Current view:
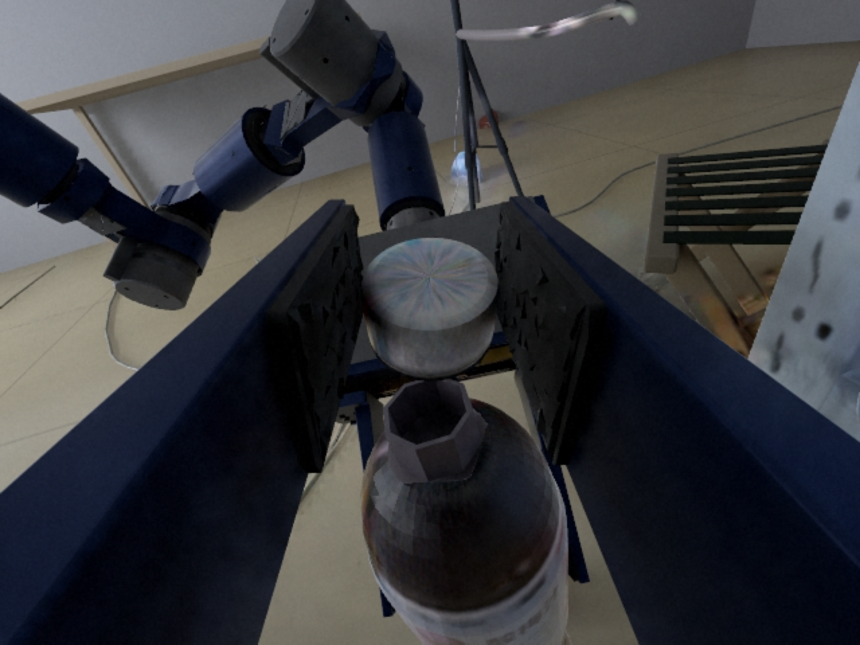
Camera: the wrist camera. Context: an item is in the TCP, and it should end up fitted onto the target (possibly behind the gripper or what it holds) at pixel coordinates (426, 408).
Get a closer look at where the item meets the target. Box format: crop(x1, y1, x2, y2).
crop(310, 200, 600, 490)
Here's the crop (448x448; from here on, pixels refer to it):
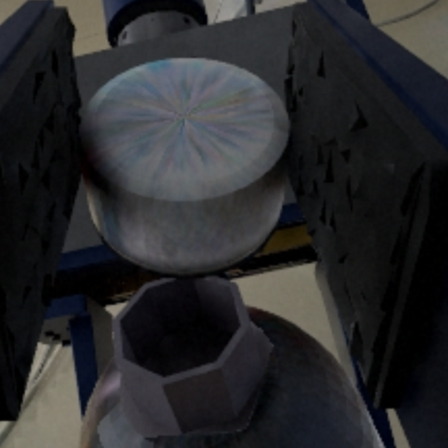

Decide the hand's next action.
Tilt the item's tail end 8.0 degrees left and 15.0 degrees farther from the camera, pivoting on its leading end. Move the item 8 mm left and 5 mm closer to the camera. Then slide it straight on.

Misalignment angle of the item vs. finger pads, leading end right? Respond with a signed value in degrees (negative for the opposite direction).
1.4
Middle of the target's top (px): x=178, y=321
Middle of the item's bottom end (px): x=185, y=198
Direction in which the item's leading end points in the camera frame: [0.03, 0.66, 0.75]
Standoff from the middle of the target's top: 22 mm
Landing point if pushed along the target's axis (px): x=211, y=289
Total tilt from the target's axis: 16.9 degrees
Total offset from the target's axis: 9 mm
